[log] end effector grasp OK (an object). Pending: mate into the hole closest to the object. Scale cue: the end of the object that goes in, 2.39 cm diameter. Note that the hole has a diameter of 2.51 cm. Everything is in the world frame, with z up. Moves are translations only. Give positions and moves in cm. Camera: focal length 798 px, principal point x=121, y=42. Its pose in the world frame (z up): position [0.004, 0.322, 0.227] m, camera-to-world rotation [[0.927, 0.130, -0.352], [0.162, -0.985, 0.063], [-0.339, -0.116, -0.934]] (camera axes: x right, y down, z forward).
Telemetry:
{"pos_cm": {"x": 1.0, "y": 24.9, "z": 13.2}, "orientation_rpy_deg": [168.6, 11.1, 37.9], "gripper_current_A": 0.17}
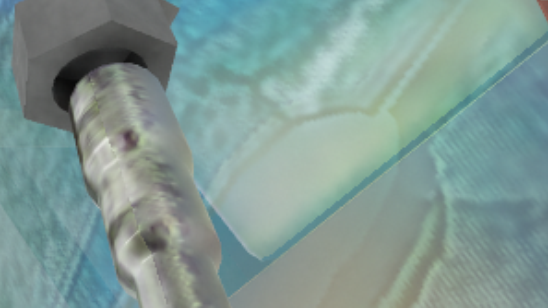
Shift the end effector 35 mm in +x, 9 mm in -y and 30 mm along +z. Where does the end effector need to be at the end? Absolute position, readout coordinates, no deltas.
{"x": 4.5, "y": 24.0, "z": 16.2}
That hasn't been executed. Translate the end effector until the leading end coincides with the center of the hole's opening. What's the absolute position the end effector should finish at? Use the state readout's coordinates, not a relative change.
{"x": 0.3, "y": 25.4, "z": 12.6}
